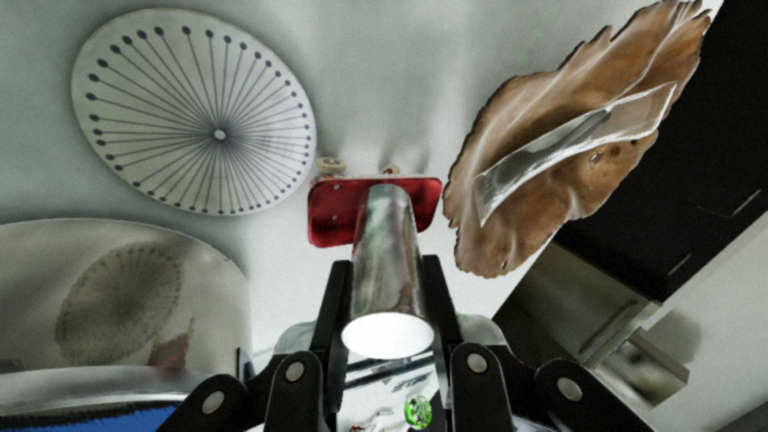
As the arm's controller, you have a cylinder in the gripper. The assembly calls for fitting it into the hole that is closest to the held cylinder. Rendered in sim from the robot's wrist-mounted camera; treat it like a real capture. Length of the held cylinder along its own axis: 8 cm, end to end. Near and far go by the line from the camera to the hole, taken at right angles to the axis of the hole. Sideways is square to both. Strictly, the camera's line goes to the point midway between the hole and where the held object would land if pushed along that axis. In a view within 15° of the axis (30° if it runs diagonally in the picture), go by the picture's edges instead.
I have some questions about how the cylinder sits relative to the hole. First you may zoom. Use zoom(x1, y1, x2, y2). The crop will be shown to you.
zoom(180, 10, 600, 430)
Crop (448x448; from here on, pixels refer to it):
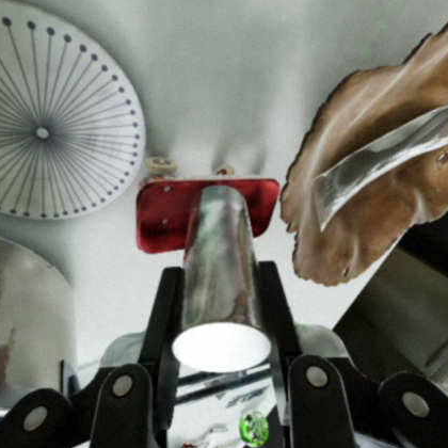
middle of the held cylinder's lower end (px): [218, 209]
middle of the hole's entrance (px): [215, 215]
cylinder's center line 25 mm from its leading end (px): [219, 237]
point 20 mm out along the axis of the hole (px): [230, 232]
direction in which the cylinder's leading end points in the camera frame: [-0.01, -0.59, 0.81]
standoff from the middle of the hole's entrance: 11 mm
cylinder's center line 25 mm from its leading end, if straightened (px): [241, 233]
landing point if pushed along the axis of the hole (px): [210, 200]
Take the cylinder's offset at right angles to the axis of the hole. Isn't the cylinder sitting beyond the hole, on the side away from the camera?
No
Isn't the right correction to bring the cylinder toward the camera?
No
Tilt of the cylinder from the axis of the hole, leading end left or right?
right
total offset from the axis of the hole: 12 mm
